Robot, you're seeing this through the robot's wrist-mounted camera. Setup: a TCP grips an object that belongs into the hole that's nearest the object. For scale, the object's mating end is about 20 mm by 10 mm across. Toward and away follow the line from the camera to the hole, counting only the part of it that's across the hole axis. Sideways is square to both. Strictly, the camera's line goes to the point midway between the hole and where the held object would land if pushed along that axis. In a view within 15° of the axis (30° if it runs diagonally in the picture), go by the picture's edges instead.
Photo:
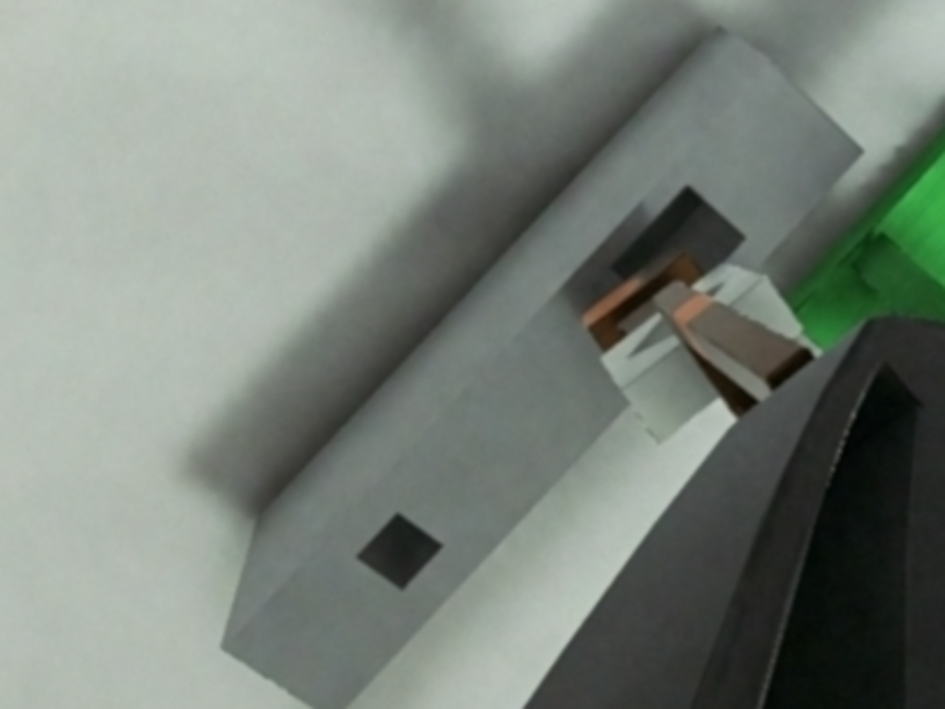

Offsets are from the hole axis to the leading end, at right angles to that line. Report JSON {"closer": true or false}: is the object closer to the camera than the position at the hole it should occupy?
{"closer": false}

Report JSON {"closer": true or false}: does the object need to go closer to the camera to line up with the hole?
{"closer": true}

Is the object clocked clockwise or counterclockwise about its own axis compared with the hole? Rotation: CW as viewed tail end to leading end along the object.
clockwise

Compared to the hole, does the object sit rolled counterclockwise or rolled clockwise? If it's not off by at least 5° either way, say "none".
clockwise

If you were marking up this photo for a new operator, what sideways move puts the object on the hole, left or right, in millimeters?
Right, 7 mm

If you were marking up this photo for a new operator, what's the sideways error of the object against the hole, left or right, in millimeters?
Left, 7 mm

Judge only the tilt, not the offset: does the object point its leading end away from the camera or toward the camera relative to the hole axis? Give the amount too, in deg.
away, 17°
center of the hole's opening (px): (668, 263)
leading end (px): (642, 304)
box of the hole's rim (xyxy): [588, 183, 747, 341]
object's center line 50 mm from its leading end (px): (697, 347)
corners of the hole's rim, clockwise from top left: (687, 183), (747, 237), (650, 341), (588, 289)
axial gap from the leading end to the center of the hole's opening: 7 mm
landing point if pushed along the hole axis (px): (635, 289)
